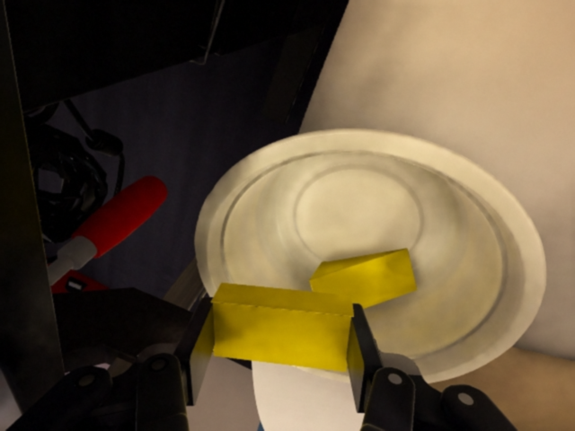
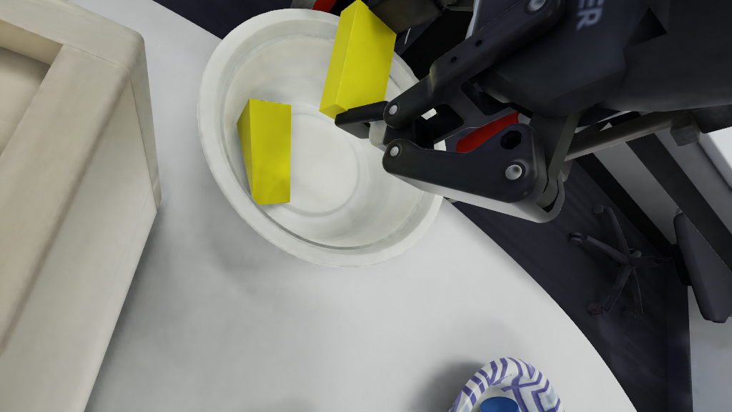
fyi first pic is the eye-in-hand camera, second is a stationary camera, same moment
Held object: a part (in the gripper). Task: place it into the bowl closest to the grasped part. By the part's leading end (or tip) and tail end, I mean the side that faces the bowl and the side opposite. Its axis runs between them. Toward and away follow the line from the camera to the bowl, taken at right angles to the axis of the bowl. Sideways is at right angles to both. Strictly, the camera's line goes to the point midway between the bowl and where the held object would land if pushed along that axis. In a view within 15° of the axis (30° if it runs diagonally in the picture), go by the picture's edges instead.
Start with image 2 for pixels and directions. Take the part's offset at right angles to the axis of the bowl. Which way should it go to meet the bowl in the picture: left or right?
Right
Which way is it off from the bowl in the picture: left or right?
Left
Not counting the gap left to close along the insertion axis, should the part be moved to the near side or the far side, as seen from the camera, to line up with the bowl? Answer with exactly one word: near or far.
near
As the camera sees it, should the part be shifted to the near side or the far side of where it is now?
the near side
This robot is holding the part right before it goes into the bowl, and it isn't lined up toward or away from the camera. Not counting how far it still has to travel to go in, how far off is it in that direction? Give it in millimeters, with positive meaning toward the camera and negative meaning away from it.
-18.5 mm
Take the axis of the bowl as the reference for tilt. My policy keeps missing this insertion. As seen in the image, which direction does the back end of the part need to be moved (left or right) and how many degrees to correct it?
Left, 15 degrees
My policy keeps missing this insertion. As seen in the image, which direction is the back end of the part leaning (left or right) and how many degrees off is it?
Right, 15 degrees
